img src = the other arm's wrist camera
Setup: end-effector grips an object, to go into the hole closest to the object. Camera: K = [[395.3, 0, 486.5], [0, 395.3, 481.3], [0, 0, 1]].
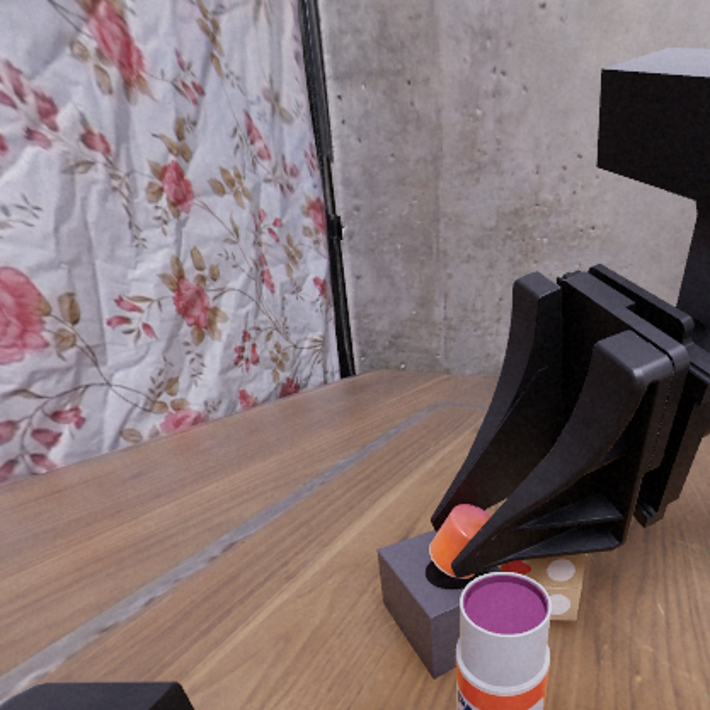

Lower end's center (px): (453, 556)
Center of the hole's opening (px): (453, 570)
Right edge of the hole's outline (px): (481, 569)
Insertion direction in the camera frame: [-0.02, 0.90, 0.44]
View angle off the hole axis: 51°
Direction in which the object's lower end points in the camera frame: [-0.49, 0.73, 0.48]
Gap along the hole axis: 8.3 mm
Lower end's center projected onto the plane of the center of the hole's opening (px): (454, 569)
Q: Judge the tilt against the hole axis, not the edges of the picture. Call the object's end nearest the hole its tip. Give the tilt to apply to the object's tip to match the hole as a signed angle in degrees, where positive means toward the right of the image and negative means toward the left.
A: +27°
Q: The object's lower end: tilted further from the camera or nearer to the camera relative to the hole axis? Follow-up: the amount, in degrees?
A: Further, 10°
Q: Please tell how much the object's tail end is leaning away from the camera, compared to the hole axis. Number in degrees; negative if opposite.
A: -10
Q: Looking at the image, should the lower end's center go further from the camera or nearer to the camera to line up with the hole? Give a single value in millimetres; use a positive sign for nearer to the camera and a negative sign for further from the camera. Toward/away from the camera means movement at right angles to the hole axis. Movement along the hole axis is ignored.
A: +0.7
